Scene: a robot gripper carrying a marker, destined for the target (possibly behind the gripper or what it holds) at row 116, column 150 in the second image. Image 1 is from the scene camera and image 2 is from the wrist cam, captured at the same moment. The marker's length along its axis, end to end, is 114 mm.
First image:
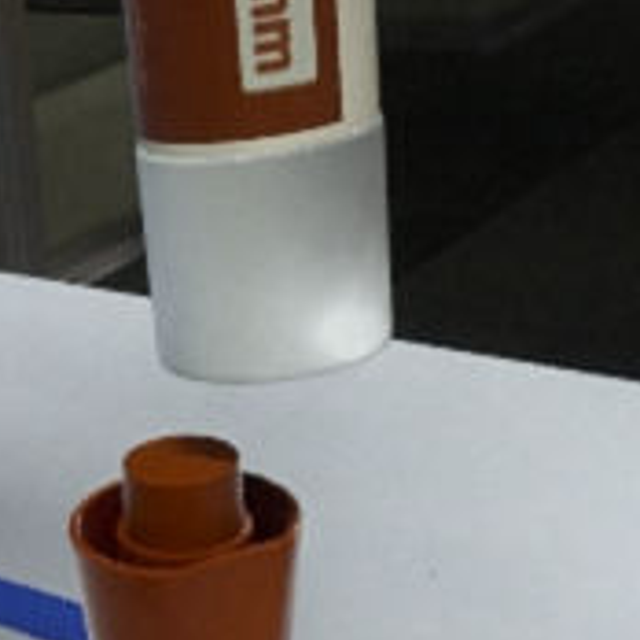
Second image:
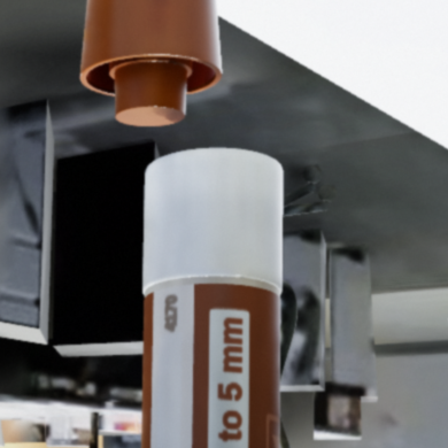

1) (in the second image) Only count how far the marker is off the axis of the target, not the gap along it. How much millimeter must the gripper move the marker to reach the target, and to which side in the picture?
8 mm to the left
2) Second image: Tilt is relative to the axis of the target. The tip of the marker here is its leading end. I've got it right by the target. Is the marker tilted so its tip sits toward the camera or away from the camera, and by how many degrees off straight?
Tip away from the camera, 5.5°
